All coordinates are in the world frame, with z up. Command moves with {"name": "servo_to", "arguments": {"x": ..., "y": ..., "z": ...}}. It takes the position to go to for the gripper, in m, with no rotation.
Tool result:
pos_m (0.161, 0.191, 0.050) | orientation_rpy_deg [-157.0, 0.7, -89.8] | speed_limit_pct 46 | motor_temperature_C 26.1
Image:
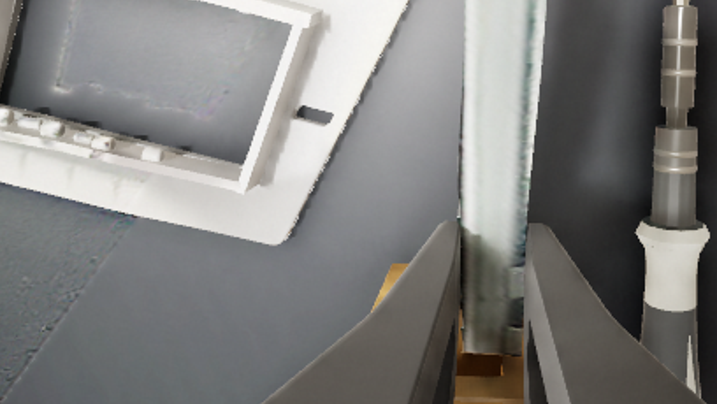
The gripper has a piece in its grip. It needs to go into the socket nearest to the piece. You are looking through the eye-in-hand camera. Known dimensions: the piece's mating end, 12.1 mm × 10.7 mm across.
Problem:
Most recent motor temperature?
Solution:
26.1 C
